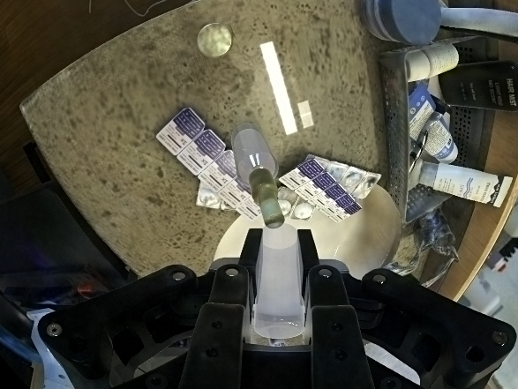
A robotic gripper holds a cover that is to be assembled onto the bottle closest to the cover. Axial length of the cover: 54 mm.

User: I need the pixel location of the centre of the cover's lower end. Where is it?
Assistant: [278, 236]
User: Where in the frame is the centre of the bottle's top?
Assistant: [275, 222]
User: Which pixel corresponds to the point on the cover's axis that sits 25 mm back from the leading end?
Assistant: [278, 274]
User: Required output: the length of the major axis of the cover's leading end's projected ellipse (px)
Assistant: 40 px
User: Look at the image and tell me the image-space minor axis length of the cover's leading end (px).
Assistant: 26 px
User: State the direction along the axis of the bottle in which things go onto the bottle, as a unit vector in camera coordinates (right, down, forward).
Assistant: [-0.24, -0.40, 0.89]
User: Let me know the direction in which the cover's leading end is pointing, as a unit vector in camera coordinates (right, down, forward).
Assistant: [0.00, -0.40, 0.91]
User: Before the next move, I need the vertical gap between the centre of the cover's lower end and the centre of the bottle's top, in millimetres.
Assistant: 13.3 mm
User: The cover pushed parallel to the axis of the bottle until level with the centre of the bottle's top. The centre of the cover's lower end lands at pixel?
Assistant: [273, 220]
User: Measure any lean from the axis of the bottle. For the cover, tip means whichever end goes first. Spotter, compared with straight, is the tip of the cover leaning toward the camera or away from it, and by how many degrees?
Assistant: Away from the camera, 3°
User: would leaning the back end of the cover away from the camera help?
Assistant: yes
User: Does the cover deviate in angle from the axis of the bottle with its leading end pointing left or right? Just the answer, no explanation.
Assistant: Right
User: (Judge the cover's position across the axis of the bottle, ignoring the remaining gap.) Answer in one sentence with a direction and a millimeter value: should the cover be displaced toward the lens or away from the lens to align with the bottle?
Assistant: It should be displaced 2.0 mm away from the lens.
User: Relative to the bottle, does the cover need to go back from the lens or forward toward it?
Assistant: Back from the lens, 2.0 mm.
